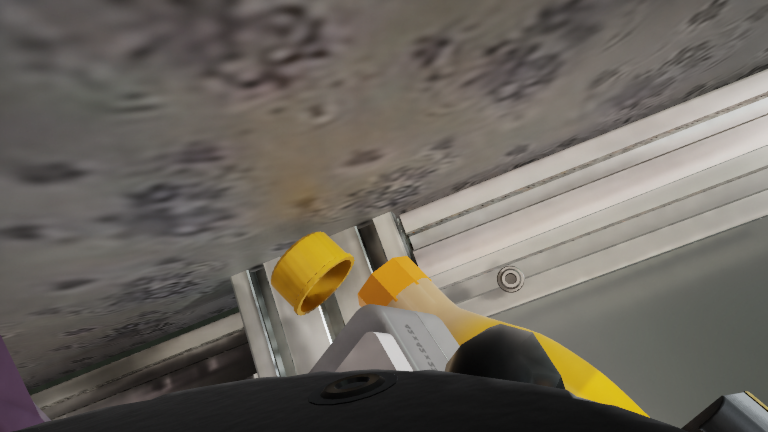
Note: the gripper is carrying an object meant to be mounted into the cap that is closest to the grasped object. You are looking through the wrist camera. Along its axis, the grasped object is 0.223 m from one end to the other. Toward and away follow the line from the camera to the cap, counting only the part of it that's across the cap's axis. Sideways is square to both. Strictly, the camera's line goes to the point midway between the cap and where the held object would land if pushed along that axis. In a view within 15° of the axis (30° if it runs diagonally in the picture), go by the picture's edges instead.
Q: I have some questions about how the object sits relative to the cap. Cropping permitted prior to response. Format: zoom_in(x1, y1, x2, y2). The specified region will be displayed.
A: zoom_in(220, 120, 430, 330)
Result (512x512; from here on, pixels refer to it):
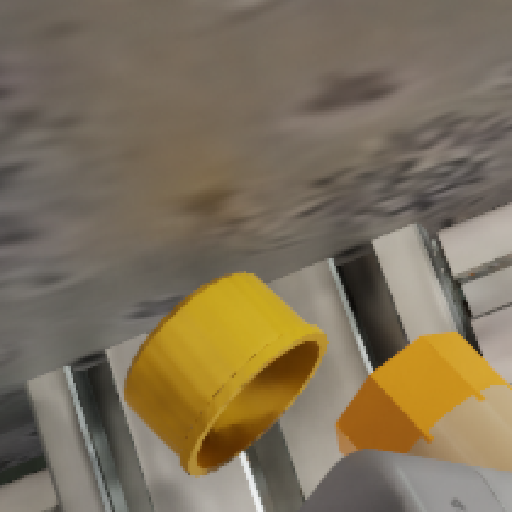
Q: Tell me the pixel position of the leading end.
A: (397, 390)
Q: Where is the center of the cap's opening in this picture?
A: (259, 404)
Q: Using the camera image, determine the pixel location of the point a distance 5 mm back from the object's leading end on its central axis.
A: (417, 412)
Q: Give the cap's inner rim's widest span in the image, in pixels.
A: 171 px
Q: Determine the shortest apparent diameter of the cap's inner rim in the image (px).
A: 45 px
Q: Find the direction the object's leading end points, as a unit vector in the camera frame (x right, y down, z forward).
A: [-0.64, -0.64, 0.43]
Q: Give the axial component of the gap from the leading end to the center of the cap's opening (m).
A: 0.017 m
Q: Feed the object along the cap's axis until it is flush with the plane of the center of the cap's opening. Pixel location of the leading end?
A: (324, 323)
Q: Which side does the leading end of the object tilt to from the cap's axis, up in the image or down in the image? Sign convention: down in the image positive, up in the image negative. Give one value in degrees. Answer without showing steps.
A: -5
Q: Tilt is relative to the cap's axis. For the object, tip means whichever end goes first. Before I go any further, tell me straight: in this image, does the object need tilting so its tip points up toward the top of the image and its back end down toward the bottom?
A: No
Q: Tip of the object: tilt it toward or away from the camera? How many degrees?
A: Toward, 9°
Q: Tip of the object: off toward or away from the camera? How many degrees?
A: Away, 9°
